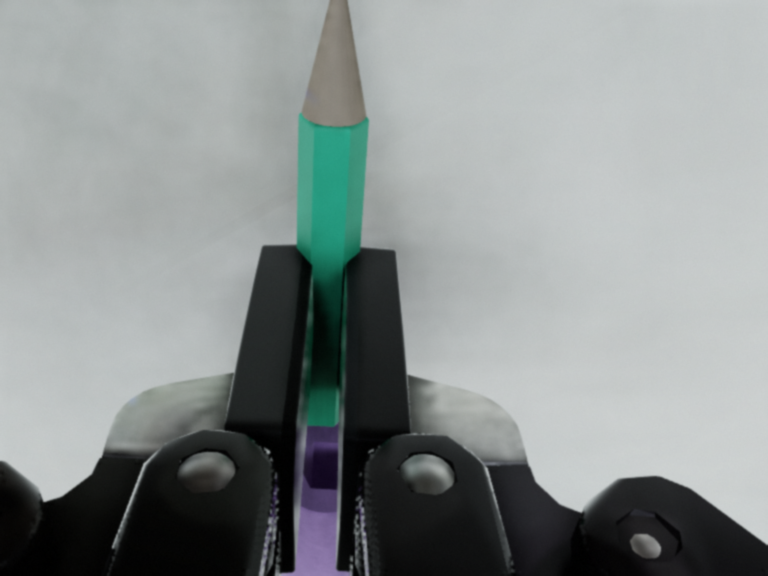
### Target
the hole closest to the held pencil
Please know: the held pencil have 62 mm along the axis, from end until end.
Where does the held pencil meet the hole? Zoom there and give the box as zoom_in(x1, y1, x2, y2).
zoom_in(100, 226, 450, 576)
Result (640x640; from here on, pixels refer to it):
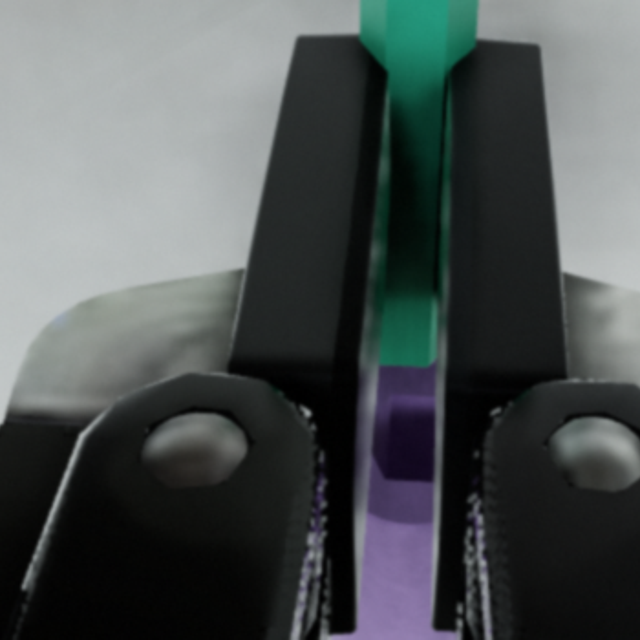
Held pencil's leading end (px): (405, 338)
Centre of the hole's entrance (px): (414, 437)
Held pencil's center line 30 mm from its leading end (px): (418, 31)
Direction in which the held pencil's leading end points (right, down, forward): [-0.07, 0.82, 0.57]
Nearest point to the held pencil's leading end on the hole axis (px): (419, 383)
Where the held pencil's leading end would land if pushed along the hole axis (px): (401, 394)
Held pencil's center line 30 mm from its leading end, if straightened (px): (421, 124)
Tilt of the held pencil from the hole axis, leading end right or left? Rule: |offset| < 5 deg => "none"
none
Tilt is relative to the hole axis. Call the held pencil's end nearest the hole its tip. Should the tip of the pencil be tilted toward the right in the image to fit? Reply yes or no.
no
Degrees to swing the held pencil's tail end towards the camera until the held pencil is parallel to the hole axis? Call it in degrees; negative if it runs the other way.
18
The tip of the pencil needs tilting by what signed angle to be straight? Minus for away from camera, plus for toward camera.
-18°
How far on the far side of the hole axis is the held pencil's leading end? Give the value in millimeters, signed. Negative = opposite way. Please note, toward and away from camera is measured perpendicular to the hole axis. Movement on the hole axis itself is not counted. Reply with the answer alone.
4.1
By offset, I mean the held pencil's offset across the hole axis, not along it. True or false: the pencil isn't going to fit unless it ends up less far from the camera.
True
